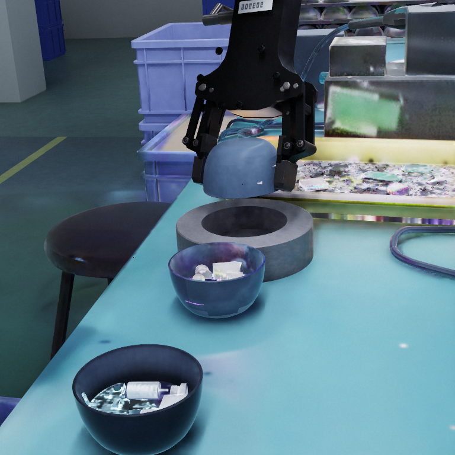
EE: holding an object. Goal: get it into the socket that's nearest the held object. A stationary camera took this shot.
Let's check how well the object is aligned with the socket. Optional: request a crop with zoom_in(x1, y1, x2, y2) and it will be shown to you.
zoom_in(160, 100, 320, 260)
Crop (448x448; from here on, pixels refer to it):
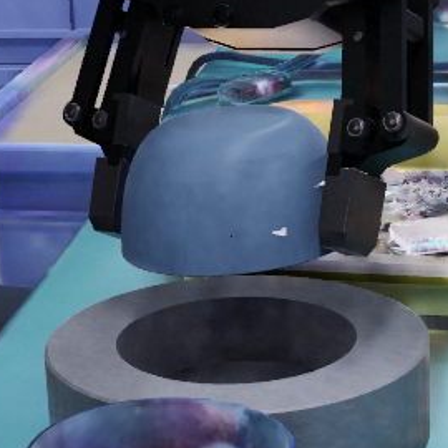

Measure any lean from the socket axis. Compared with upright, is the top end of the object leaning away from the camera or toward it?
away

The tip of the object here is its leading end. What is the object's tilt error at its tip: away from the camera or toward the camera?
The tip is off by 2° toward the camera.

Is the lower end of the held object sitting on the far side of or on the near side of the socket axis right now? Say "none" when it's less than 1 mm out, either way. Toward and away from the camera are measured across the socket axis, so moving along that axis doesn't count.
Far side

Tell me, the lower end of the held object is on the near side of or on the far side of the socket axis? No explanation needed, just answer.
Far side

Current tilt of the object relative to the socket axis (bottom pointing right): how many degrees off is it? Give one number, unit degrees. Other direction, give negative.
4

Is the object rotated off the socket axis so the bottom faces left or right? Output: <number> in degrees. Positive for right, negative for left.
4

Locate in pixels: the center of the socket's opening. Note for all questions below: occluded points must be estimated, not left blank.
[236, 338]

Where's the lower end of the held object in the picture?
[239, 240]

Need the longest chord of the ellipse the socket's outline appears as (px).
241 px

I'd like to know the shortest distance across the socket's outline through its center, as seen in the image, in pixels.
87 px

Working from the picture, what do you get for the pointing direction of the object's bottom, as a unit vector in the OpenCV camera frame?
[0.11, 0.94, 0.33]

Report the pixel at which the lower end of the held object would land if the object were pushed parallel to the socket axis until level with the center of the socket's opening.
[242, 333]
